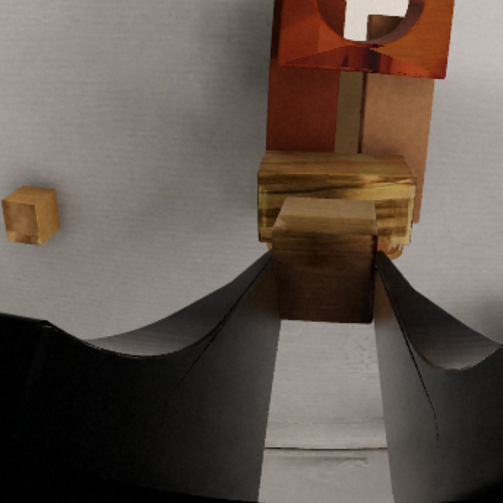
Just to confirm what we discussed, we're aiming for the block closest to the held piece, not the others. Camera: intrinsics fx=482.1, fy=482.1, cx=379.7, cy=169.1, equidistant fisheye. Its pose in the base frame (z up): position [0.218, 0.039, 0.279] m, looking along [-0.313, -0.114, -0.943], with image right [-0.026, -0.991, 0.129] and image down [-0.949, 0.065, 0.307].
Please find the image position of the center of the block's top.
[336, 210]

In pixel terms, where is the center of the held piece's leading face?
[328, 239]

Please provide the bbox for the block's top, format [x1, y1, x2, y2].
[256, 171, 418, 246]

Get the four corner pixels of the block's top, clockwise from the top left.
[256, 171], [418, 176], [410, 246], [257, 243]

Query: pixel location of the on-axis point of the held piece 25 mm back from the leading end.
[324, 273]

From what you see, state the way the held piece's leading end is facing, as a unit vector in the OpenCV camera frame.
[-0.05, -0.26, 0.96]

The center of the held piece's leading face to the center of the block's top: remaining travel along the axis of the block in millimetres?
21.3 mm

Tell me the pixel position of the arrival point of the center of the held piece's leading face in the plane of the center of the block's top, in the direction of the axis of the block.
[327, 214]

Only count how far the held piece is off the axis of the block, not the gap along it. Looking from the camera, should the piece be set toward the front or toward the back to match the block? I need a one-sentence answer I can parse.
It should be set toward the front.

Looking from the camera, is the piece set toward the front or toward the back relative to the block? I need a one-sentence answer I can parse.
It is set toward the back.

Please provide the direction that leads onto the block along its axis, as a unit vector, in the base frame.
[0.00, 0.00, -1.00]

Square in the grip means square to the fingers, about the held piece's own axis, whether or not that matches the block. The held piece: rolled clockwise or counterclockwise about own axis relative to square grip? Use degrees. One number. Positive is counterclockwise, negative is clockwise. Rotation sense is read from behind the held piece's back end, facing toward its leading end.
-2

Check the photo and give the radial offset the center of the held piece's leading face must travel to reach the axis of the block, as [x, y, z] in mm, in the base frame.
[1.0, -3.5, 0.0]

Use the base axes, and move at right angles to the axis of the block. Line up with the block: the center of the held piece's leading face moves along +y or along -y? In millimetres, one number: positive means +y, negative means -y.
-3.5

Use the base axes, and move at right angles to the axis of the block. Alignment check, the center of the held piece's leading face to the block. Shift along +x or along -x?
+x

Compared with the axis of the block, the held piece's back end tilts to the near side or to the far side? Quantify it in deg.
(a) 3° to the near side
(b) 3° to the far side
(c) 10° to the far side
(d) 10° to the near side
a

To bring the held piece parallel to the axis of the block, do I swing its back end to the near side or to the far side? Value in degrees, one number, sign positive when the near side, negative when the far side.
-3

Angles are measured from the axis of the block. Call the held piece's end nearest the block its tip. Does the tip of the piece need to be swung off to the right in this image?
No.

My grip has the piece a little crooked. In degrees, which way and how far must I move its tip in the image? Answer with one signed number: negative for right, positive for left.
5°
